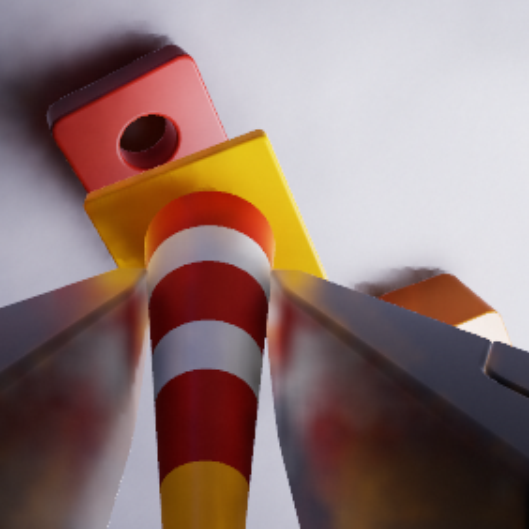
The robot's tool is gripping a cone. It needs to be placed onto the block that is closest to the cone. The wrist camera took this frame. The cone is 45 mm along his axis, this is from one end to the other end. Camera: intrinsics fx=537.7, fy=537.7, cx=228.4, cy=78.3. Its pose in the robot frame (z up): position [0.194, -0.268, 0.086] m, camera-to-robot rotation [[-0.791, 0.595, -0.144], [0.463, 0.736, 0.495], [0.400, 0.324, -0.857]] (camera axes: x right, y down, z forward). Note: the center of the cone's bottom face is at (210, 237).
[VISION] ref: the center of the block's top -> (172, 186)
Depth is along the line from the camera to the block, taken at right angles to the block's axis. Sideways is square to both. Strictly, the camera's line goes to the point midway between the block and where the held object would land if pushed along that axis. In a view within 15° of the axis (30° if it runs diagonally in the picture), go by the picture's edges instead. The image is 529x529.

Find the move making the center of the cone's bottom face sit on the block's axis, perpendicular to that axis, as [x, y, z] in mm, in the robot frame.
[0.7, -0.2, 0.0]
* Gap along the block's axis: 16.0 mm
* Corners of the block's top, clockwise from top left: (44, 127), (190, 49), (270, 230), (157, 303)

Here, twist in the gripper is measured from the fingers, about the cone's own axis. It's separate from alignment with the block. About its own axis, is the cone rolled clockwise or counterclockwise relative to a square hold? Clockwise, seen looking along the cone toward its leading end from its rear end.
Counterclockwise

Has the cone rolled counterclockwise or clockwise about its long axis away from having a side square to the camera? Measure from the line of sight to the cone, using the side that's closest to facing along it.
Counterclockwise

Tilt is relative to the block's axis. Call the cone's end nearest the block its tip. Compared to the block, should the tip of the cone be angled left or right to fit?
Left.
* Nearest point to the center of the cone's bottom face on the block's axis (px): (205, 239)
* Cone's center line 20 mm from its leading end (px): (207, 341)
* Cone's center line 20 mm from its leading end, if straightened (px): (272, 334)

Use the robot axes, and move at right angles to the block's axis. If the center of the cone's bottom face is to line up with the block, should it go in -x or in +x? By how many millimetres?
0.7 mm +x

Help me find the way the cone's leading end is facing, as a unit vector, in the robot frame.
[-0.31, 0.22, -0.92]
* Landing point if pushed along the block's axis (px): (176, 184)
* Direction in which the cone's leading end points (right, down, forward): [-0.02, -0.32, 0.95]

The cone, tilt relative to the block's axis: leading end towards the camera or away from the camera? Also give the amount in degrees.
12 degrees away

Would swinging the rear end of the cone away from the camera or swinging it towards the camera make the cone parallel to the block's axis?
Away
